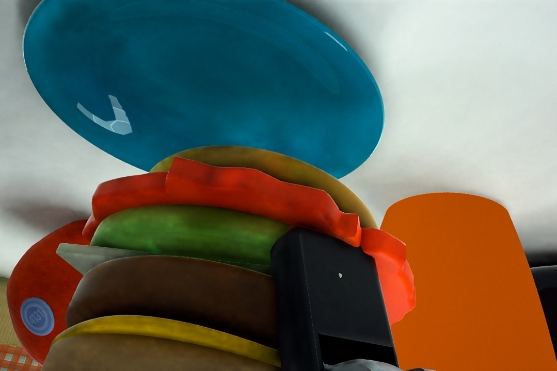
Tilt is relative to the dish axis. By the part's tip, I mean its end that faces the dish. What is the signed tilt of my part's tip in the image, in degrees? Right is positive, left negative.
6°

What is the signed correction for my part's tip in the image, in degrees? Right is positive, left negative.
-6°

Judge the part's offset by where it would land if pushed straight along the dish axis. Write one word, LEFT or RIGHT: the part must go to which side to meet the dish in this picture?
LEFT

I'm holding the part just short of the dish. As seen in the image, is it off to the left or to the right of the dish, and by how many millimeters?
To the right, 19 mm

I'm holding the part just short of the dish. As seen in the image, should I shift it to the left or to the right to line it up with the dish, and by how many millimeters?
To the left, 19 mm

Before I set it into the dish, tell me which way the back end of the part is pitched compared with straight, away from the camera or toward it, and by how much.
Toward the camera by 9°

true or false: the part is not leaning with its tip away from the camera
false
